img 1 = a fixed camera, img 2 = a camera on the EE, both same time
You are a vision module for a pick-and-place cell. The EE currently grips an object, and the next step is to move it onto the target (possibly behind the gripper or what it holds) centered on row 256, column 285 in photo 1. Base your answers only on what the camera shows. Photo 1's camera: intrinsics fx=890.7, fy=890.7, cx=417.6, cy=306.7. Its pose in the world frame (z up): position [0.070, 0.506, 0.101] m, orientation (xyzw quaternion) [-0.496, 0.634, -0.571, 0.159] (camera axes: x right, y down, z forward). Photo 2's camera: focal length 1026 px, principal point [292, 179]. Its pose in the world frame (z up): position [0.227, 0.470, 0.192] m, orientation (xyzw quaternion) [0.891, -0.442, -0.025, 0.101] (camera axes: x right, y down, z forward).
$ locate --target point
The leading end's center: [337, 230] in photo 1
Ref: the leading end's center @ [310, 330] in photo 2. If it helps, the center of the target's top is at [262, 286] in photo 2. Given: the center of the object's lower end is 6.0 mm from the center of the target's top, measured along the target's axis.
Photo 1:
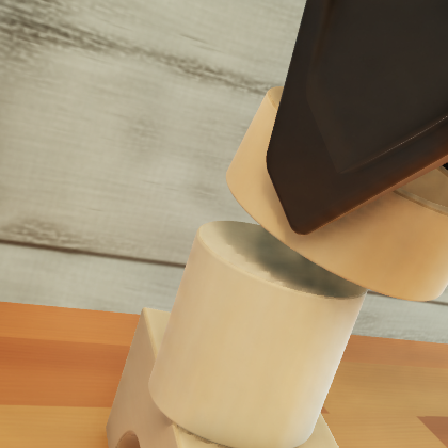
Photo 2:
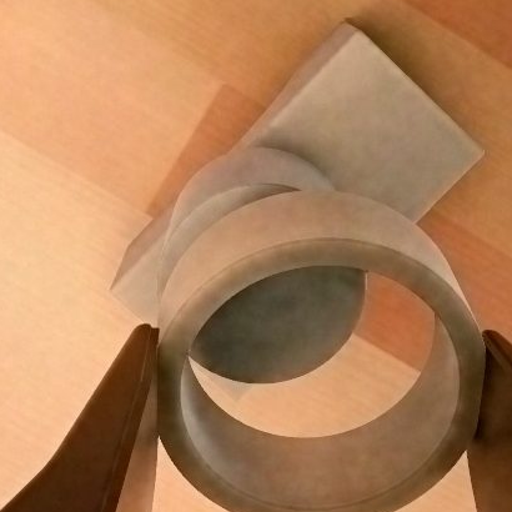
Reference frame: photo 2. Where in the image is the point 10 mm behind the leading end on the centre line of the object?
[317, 370]

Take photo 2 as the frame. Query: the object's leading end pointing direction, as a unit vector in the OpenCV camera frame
[-0.07, -0.35, 0.93]

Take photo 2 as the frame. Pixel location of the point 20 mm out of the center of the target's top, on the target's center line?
[265, 338]

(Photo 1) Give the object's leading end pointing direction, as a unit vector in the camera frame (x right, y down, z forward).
[-0.50, 0.81, 0.32]

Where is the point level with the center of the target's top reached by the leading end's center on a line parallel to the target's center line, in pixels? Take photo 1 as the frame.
[325, 263]

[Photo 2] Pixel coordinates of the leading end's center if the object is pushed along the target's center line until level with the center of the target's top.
[307, 315]

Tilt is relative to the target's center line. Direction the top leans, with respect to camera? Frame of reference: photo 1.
Toward the camera.

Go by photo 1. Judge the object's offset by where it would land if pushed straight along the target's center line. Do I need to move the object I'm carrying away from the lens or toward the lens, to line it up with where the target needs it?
I need to move it toward the lens.

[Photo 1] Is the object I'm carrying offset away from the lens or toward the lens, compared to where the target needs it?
It's offset away from the lens.

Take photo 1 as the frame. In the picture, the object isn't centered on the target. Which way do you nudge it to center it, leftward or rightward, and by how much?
Leftward, 6.5 mm

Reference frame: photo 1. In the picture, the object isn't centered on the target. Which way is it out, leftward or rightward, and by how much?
Rightward, 6.5 mm

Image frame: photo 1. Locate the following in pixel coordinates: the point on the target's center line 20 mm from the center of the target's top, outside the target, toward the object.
[326, 140]

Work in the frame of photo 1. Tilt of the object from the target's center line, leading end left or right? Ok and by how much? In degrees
9° left
